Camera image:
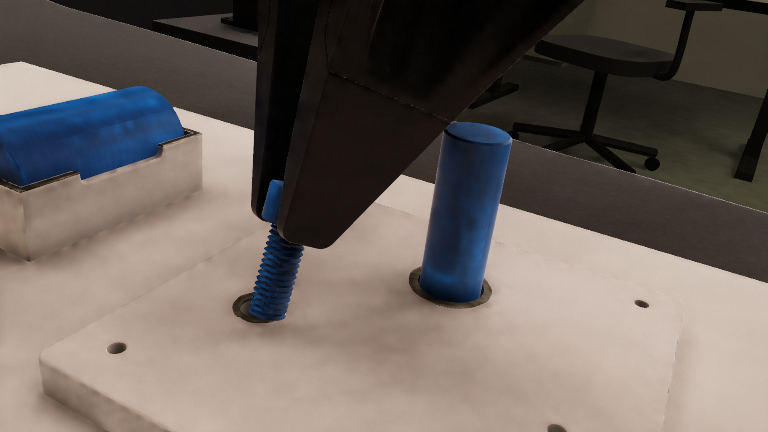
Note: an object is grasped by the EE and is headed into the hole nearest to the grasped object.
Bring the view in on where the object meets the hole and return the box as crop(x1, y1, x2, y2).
crop(190, 190, 360, 360)
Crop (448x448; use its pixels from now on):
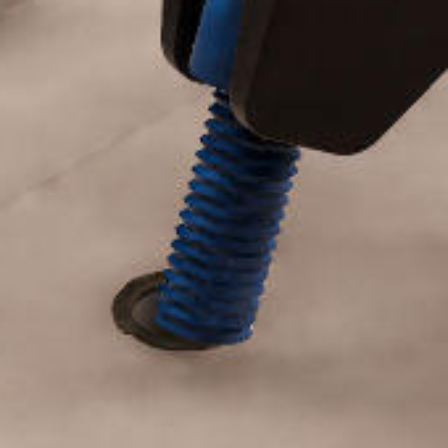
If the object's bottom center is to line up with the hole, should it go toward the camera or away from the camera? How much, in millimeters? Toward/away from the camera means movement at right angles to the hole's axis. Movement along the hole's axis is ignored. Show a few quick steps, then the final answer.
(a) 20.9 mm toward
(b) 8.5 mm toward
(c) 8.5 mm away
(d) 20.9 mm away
Bottom at (201, 325), hole at (184, 308)
Gap along the axis ≈ 4.1 mm
Pushed straight in, it lands at (199, 366)
Its miss has a component of 57.6 px toward the camera
Scale that way ≈ 6.8 px/mm
Offset = 57.6 / 6.8 = 8.5 mm
=> c
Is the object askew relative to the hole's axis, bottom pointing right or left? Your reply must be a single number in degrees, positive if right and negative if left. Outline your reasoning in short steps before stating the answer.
Bottom at (201, 325)
10 mm back along its center line: (232, 209)
If it were straight, that would be at (206, 219)
The difference has a component of 26.7 px right
At about 12.69 px/mm, that's 26.7 / 12.69 = 2.1 mm
Its back end leans asin(2.1 / 10) = 12° that way, so its bottom points left
=> -12
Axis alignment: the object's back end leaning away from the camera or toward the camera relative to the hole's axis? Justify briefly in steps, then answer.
If it were straight, the object would be seen about 56° from end-on
It's seen about 72° from end-on
Its back end leans 72 - 56 = 16° away from the camera, so its bottom points toward the camera
=> away
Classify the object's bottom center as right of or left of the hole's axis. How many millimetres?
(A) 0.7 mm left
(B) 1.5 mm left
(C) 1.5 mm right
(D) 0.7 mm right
C
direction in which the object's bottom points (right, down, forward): [-0.27, 0.95, 0.13]
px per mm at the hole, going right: 11.7
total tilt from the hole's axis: 20 degrees
